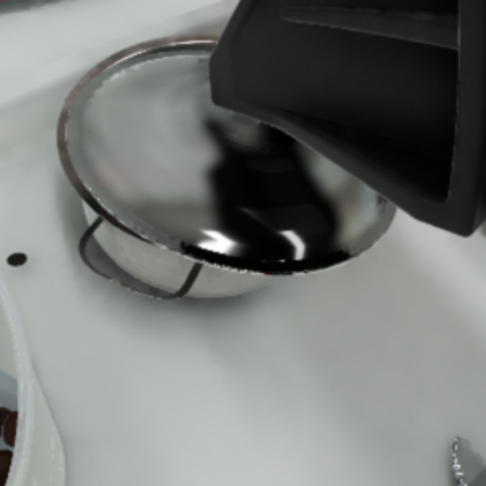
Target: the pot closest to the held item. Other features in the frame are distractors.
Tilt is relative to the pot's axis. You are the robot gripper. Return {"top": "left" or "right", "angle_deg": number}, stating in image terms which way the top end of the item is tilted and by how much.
{"top": "right", "angle_deg": 5}
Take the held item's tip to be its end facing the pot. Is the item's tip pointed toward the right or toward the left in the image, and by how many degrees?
Toward the left, 5°
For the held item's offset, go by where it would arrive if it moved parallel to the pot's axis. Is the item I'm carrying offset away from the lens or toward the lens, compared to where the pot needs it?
It's offset toward the lens.
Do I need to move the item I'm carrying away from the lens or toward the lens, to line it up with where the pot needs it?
I need to move it away from the lens.
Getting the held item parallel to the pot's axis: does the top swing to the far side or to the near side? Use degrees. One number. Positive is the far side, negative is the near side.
-10
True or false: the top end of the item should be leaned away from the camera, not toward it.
False
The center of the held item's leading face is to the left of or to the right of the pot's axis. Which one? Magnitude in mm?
8.7 mm right
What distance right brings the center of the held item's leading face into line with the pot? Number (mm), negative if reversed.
-8.7
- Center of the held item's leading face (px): [239, 136]
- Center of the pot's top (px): [211, 121]
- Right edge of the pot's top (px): [361, 144]
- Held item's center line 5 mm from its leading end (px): [243, 121]
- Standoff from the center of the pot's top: 15.2 mm
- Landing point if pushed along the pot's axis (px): [233, 173]
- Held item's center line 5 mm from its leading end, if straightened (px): [241, 122]
